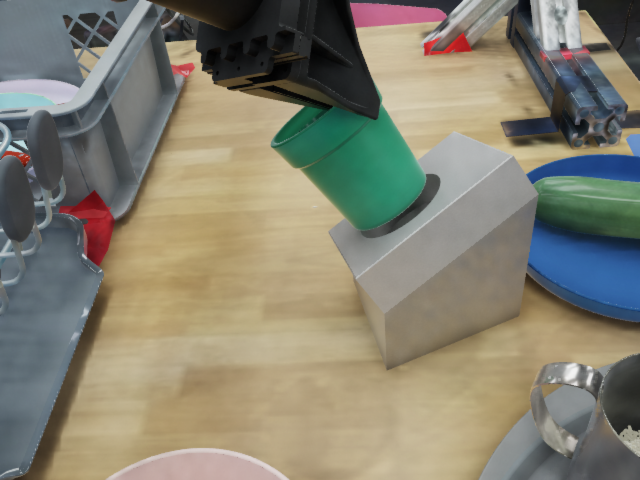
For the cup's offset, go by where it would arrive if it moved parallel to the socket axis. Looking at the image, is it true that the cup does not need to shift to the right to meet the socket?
No
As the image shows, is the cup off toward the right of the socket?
No
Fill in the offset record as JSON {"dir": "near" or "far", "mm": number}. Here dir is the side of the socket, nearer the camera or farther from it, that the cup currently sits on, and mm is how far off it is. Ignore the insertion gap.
{"dir": "far", "mm": 8.6}
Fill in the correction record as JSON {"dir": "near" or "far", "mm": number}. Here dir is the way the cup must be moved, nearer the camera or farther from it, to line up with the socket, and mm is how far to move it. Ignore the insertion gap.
{"dir": "near", "mm": 8.6}
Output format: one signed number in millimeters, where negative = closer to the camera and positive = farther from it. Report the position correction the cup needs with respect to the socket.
-8.6
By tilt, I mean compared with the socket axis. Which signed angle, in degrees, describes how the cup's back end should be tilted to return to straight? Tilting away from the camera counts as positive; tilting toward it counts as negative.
-2°
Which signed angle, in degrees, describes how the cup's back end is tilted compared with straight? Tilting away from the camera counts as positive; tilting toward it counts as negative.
+2°
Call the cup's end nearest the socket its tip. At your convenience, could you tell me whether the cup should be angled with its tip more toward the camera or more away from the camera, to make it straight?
Away
